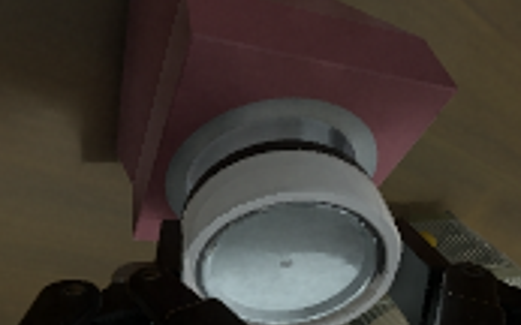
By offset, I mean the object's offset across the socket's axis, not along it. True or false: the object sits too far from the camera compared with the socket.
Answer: False
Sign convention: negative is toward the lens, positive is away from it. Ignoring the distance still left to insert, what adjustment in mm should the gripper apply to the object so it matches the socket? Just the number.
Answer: 13.2
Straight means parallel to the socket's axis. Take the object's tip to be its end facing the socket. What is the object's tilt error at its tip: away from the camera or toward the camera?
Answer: The tip is off by 11° away from the camera.
